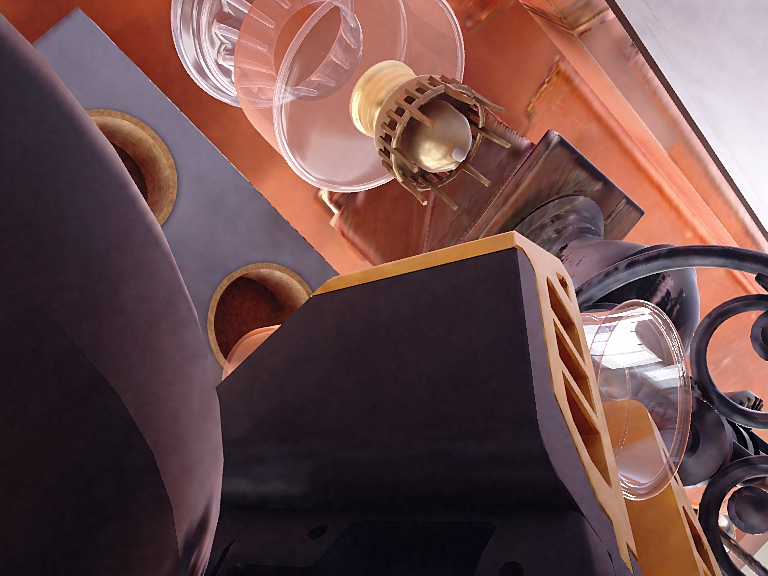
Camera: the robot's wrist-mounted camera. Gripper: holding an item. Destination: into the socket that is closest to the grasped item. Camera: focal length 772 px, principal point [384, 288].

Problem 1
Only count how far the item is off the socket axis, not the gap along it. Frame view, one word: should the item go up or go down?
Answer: up
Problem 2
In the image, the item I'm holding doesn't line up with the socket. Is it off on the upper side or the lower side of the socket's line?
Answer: lower
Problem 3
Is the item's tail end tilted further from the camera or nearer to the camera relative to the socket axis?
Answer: further
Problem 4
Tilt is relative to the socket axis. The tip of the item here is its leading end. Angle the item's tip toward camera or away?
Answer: away
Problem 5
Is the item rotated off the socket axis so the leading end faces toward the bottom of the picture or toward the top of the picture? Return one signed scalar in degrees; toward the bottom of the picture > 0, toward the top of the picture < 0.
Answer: -1
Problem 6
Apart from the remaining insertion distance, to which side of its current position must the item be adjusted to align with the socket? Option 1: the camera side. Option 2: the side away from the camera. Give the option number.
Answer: 2
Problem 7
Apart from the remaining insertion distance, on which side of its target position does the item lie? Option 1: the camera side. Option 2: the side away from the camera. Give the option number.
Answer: 1
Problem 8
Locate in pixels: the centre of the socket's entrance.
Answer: [266, 324]
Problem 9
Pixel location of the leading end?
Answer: [268, 380]
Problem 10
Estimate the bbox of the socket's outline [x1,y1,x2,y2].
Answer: [214, 269, 315, 380]
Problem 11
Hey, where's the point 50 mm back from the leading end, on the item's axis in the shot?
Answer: [402, 387]
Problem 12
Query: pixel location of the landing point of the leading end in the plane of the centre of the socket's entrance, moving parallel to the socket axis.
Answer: [241, 379]
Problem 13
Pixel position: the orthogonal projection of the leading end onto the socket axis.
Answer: [294, 321]
